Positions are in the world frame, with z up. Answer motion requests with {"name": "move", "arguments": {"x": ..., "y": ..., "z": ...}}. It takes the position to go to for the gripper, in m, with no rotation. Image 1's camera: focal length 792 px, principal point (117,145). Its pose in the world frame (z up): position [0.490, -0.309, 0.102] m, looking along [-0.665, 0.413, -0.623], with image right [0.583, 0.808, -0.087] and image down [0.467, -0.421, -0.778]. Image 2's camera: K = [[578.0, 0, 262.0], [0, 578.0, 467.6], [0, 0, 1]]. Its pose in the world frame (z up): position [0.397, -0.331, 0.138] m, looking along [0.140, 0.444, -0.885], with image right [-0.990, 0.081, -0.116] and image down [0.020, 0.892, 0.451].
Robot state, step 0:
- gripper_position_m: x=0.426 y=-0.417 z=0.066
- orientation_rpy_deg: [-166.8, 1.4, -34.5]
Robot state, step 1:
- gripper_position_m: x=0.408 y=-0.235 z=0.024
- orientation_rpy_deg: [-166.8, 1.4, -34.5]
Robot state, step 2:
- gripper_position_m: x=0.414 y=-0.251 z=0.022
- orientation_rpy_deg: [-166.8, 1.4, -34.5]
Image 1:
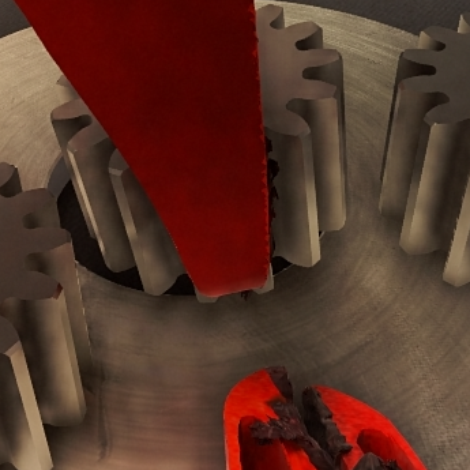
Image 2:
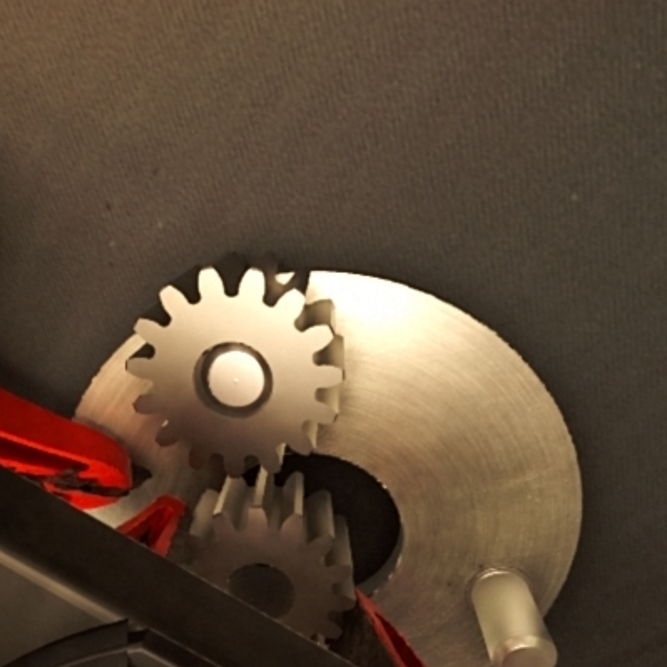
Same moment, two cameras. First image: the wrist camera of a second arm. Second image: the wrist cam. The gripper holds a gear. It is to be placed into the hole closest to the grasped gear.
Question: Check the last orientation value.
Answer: [-166.8, 1.4, -34.5]

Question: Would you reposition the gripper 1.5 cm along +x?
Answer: {"name": "move", "arguments": {"x": 0.429, "y": -0.251, "z": 0.022}}
